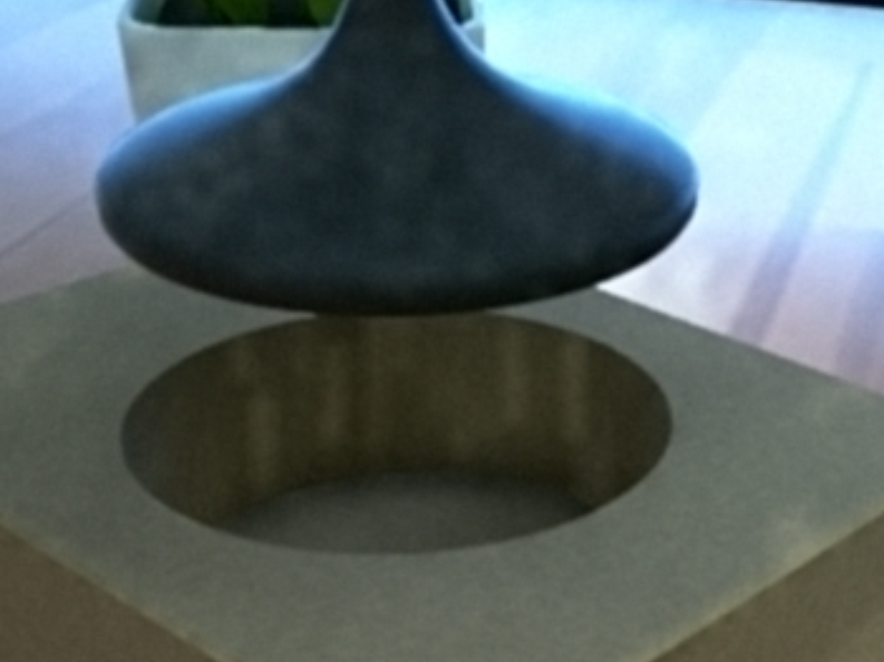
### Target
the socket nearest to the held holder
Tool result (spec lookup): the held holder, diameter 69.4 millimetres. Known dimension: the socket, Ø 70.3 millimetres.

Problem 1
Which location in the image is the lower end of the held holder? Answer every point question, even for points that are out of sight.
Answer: x=406, y=198

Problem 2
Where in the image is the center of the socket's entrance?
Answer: x=403, y=414

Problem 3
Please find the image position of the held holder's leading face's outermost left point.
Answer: x=101, y=206

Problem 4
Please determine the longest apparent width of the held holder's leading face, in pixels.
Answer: 599

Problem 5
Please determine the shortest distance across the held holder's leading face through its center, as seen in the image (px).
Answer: 213

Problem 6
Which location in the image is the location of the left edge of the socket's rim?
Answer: x=121, y=425

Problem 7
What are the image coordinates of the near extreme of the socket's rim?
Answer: x=410, y=553

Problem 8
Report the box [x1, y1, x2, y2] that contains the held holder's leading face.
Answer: [99, 106, 697, 320]

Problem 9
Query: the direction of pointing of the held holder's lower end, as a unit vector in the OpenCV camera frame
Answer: [-0.04, 0.83, 0.55]

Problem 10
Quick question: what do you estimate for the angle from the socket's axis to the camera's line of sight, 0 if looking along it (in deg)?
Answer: 63

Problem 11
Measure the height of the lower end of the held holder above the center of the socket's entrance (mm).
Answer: 31

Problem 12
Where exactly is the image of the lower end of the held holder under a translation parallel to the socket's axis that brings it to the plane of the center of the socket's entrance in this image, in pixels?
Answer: x=419, y=429

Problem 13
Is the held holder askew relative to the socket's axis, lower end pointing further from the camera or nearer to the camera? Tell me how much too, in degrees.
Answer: 1° further

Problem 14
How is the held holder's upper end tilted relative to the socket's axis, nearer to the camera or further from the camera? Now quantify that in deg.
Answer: 1° nearer

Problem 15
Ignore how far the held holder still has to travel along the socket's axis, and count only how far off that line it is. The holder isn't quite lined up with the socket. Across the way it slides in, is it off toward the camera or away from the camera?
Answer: toward

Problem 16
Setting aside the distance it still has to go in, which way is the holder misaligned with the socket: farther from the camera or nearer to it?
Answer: Nearer
